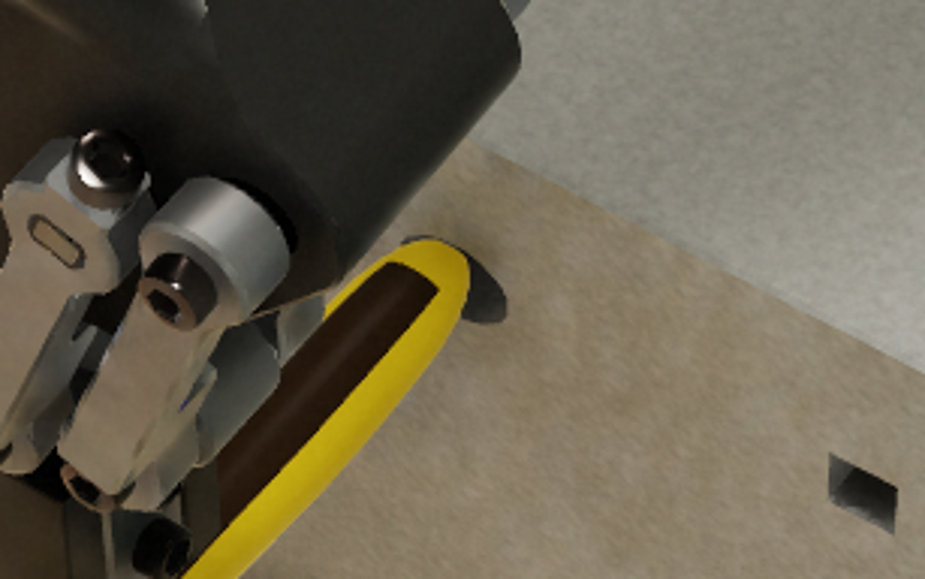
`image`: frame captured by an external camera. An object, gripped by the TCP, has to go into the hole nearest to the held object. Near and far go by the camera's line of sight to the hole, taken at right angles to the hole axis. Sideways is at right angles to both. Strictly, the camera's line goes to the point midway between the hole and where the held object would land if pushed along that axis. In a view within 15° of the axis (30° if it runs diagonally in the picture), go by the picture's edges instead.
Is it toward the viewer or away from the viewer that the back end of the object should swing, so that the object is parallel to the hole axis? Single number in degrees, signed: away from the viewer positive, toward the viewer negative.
-1.3
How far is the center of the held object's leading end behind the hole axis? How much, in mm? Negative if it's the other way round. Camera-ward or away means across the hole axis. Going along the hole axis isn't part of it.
-4.7
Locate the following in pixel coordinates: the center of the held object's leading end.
[450, 253]
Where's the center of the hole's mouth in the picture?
[453, 279]
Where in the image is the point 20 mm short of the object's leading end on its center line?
[324, 395]
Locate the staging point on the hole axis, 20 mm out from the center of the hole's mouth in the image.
[330, 420]
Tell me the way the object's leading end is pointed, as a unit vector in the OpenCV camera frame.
[0.60, -0.66, 0.45]
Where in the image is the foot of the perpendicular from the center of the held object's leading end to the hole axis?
[448, 286]
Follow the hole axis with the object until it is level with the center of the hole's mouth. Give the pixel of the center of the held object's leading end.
[455, 246]
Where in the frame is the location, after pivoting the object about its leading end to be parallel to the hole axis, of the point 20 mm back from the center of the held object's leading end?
[326, 394]
